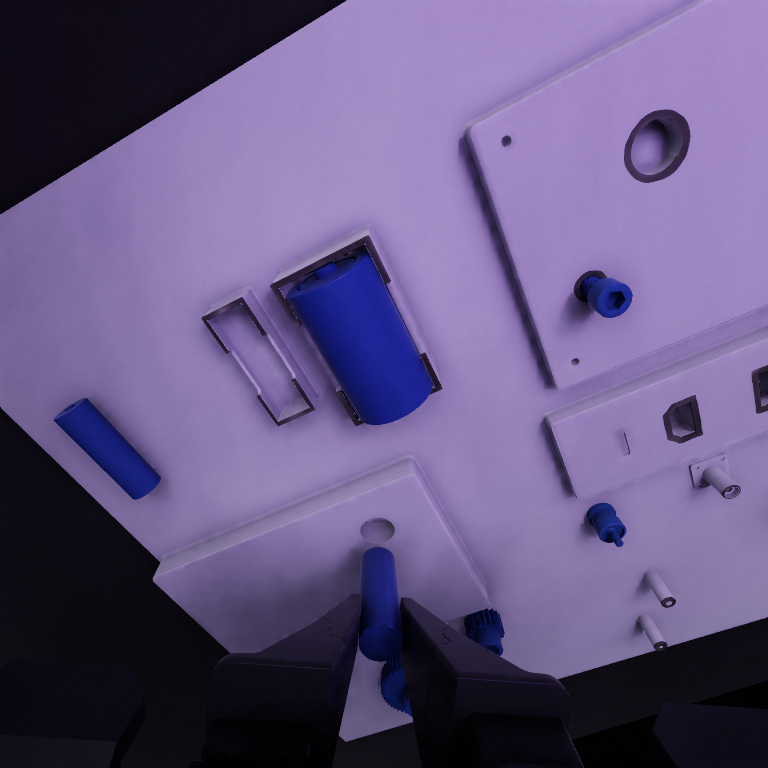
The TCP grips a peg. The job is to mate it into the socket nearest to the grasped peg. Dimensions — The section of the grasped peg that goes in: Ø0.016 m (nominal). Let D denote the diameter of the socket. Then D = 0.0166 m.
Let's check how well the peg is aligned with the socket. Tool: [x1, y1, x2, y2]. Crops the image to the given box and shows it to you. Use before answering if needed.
[230, 480, 500, 750]
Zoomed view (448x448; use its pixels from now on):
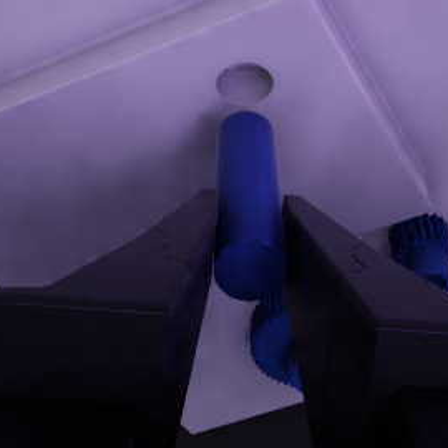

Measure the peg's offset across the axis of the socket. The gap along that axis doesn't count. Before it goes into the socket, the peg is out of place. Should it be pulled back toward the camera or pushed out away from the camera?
Pulled back

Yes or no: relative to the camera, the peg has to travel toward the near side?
Yes

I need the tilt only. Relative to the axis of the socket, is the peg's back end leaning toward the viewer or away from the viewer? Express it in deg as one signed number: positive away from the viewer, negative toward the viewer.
-15

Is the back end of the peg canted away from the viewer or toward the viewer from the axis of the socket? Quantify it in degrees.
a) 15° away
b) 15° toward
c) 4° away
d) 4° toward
b
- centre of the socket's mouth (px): (244, 84)
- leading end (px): (245, 135)
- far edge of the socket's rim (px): (245, 105)
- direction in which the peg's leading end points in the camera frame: [-0.04, -0.21, 0.98]
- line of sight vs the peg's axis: 34°
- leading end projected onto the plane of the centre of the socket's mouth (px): (244, 91)
